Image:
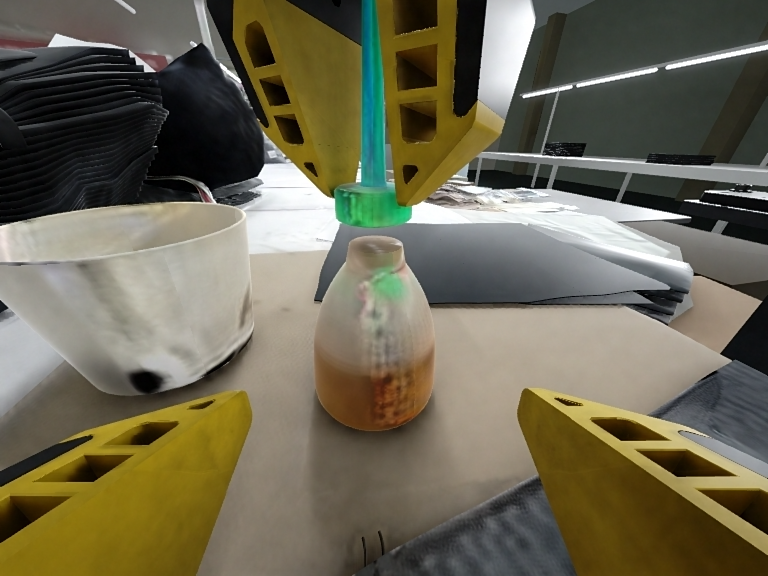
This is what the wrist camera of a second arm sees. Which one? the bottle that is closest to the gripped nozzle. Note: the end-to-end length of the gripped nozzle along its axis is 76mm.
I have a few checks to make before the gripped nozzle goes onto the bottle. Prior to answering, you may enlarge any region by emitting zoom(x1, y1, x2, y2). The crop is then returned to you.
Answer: zoom(240, 0, 570, 330)
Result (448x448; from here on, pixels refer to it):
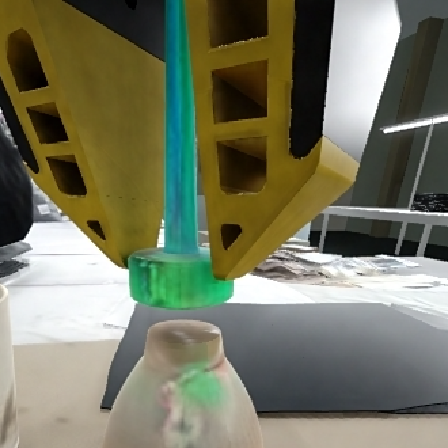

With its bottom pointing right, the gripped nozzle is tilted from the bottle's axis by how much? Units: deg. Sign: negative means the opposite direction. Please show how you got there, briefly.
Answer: Bottom at (181, 295)
50 mm back along its center line: (178, 90)
If it were straight, that would be at (183, 91)
The difference has a component of 4.8 px left
At about 4.09 px/mm, that's 4.8 / 4.09 = 1.2 mm
Its top leans asin(1.2 / 50) = 1° that way, so its bottom points right
Final answer: 1

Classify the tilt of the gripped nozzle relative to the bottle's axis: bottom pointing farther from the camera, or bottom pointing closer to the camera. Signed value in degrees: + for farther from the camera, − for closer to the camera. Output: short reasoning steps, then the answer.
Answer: If it were straight, the gripped nozzle would be seen about 76° from end-on
It's seen about 75° from end-on
Its top leans 76 - 75 = 1° closer to the camera, so its bottom points farther from the camera
Final answer: 1

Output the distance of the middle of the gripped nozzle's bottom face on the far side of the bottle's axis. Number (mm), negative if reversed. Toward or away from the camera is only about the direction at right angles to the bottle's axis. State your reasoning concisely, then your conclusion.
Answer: Bottom at (181, 295), bottle at (184, 330)
Gap along the axis ≈ 12.0 mm
Pushed straight on, it lands at (181, 332)
Its miss has a component of 1.3 px closer to the camera
Scale that way ≈ 1.02 px/mm
Offset = 1.3 / 1.02 = 1.3 mm
Final answer: -1.3
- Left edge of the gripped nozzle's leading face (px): (130, 295)
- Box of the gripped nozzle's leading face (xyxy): [130, 283, 233, 310]
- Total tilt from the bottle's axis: 2°
